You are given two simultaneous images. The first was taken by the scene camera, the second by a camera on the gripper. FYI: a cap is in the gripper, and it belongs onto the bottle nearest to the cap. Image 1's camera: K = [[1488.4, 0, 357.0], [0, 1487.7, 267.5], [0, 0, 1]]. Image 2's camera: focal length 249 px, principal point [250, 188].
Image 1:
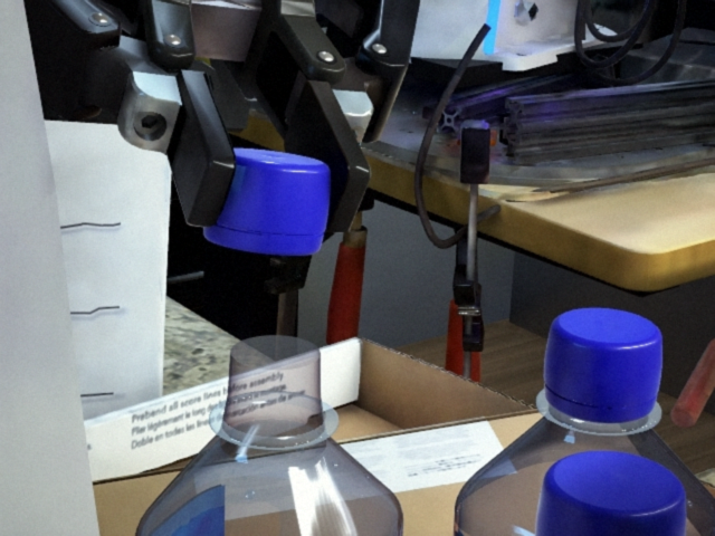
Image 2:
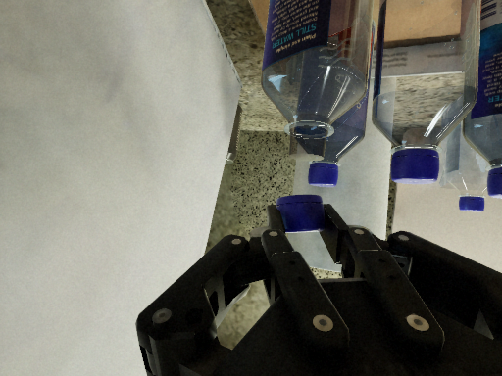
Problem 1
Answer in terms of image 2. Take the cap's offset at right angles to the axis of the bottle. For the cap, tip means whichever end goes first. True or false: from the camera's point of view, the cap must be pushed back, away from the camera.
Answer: True
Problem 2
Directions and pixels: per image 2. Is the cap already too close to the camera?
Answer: Yes
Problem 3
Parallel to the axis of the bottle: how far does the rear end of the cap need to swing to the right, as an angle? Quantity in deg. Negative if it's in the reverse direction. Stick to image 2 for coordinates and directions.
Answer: -10
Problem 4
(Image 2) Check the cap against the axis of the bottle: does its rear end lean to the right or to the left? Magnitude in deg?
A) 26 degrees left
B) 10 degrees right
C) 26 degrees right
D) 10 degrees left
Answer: B
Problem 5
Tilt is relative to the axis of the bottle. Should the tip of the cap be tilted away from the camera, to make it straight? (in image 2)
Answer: No
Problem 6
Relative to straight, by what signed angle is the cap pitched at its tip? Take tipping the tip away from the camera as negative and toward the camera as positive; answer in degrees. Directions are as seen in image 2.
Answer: -5°
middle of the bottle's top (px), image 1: [275, 351]
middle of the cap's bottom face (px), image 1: [261, 243]
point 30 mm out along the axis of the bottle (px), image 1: [278, 238]
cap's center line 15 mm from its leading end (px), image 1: [269, 184]
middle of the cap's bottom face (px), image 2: [298, 198]
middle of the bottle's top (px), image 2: [306, 157]
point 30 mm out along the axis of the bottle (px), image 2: [301, 201]
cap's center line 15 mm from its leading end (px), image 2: [300, 221]
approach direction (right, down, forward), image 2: [0.11, -0.99, 0.09]
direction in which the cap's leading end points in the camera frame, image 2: [-0.04, -0.98, 0.19]
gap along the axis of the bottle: 28 mm
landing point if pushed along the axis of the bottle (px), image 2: [302, 156]
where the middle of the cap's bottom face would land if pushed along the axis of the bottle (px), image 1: [259, 348]
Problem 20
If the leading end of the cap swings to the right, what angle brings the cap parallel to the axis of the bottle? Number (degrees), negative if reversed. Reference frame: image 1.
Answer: 6
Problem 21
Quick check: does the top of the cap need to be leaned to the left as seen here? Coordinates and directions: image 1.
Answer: Yes.
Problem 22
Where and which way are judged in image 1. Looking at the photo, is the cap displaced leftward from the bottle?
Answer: Yes
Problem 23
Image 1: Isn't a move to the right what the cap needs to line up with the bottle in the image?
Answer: Yes
